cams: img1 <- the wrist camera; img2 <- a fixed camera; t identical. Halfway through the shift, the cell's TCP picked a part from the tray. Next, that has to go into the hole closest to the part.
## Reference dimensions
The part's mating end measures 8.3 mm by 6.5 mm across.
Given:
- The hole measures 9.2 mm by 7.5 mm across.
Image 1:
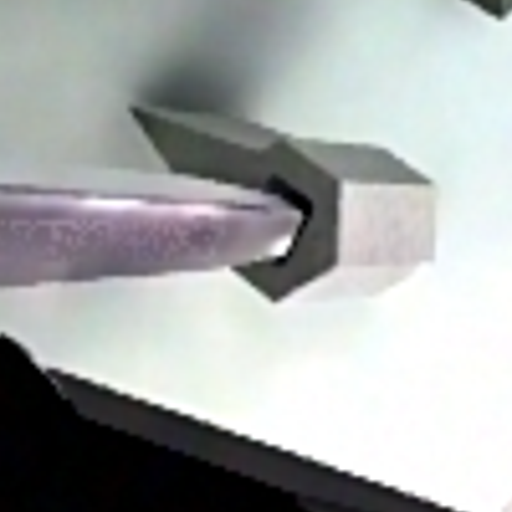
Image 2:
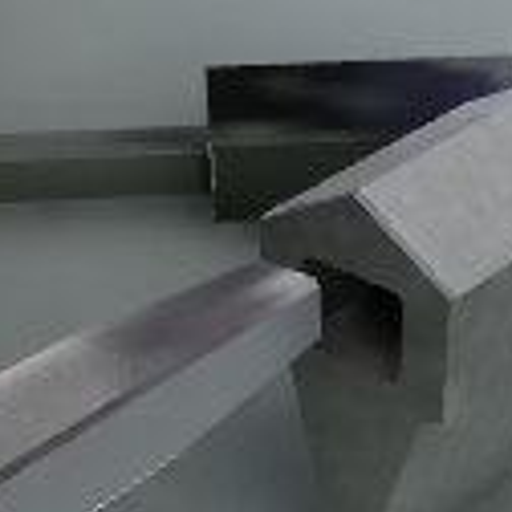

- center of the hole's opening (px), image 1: [276, 221]
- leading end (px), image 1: [279, 225]
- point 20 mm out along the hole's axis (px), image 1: [174, 220]
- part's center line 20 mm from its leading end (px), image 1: [174, 224]
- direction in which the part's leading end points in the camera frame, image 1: [0.56, -0.04, 0.83]
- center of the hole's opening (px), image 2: [350, 319]
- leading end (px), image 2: [288, 299]
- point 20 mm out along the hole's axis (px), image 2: [149, 446]
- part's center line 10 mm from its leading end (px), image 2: [186, 359]
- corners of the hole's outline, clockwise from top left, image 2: [300, 251], [403, 296], [399, 387], [300, 341]
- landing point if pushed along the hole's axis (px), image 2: [334, 271]
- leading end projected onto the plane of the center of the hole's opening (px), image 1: [302, 225]

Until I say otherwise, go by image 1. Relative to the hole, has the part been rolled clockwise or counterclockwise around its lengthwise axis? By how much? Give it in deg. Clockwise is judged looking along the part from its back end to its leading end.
4 degrees counterclockwise

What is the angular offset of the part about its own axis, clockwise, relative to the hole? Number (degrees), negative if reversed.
-4

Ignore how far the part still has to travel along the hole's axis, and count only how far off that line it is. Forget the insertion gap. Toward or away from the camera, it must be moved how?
Away from the camera

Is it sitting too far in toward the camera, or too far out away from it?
Too far in toward the camera

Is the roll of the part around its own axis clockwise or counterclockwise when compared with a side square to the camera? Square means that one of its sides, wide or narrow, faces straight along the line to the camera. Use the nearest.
clockwise

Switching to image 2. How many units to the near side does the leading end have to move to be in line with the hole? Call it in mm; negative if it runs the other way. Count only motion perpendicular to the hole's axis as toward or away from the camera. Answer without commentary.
-1.2

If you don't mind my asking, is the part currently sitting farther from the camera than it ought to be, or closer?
closer
